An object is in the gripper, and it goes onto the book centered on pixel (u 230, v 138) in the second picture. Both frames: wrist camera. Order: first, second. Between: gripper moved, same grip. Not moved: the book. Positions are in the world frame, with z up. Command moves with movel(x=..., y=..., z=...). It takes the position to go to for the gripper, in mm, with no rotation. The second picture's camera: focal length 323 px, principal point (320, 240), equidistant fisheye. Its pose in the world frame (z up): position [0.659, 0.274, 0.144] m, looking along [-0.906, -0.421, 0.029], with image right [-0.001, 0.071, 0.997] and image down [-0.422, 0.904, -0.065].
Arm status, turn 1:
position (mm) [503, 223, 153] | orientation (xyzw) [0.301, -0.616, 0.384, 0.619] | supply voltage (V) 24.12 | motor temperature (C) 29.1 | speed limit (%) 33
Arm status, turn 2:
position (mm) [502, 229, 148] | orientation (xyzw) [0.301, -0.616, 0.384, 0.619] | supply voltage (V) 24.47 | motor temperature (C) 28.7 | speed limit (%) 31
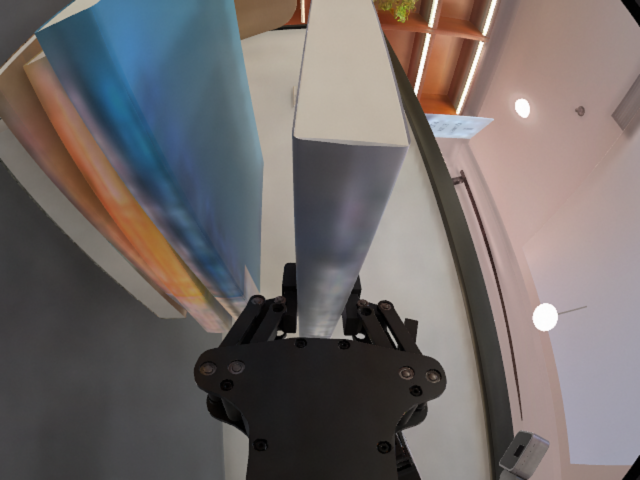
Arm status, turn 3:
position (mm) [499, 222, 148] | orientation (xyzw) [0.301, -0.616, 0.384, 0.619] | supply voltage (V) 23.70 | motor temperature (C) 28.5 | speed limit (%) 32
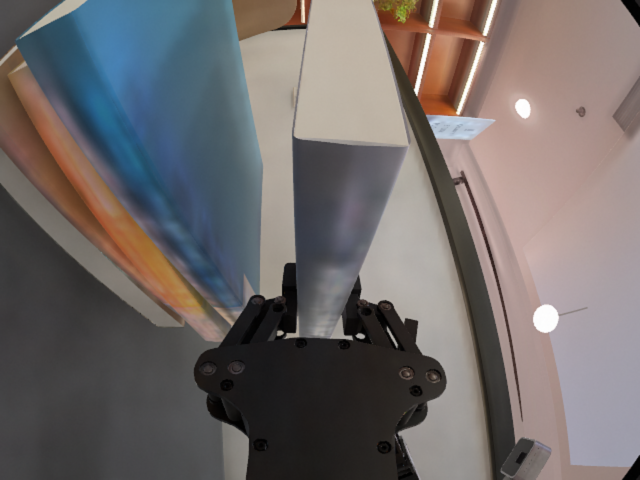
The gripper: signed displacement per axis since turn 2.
[-3, -7, 0]
